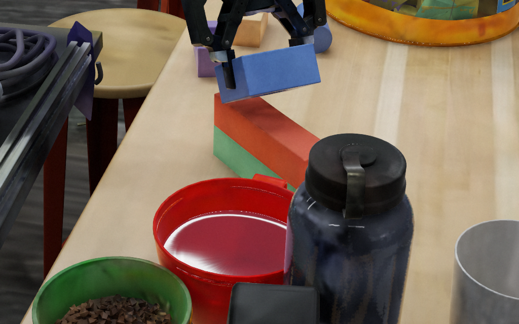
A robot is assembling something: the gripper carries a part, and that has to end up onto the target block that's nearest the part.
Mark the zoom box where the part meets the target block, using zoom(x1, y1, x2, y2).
zoom(140, 0, 400, 260)
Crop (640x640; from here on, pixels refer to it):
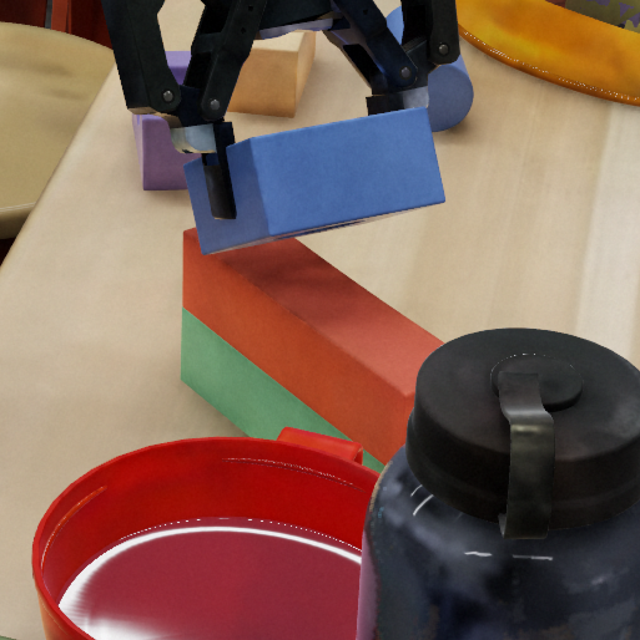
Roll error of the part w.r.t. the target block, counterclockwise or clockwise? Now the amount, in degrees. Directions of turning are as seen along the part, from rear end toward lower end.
11 degrees clockwise
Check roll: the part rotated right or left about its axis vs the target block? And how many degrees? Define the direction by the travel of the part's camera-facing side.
11 degrees left
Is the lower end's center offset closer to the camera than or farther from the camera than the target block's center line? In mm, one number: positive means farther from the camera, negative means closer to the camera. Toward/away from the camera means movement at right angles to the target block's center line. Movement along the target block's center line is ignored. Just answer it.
5
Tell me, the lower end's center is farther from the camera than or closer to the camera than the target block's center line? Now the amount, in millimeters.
5 mm farther
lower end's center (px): (321,229)
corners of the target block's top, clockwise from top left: (180,230), (255,206), (482,368), (405,397)
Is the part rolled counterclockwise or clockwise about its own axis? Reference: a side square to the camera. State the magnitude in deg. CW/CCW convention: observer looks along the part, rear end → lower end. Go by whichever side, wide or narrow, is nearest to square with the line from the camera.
24 degrees counterclockwise
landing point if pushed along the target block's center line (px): (318,290)
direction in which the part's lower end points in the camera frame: [0.20, 0.98, 0.04]
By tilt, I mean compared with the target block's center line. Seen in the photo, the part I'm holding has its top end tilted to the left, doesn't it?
Yes
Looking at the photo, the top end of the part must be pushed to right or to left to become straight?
right
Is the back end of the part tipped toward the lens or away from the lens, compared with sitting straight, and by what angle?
Away from the lens, 31°
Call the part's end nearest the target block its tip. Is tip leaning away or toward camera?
toward
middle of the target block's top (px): (325,296)
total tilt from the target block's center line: 34 degrees
